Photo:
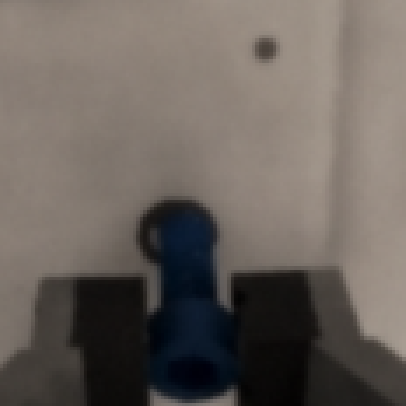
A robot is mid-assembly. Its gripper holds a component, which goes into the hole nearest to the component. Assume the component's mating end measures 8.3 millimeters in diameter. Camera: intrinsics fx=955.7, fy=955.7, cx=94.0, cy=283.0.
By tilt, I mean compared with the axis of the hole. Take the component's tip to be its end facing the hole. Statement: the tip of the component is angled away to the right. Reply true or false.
true

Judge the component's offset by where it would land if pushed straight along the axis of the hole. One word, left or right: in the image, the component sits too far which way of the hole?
right

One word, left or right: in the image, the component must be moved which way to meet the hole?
left

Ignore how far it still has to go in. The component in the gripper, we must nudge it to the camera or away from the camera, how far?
Away from the camera, 3.5 mm.

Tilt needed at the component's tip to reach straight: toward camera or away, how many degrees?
Away, 13°
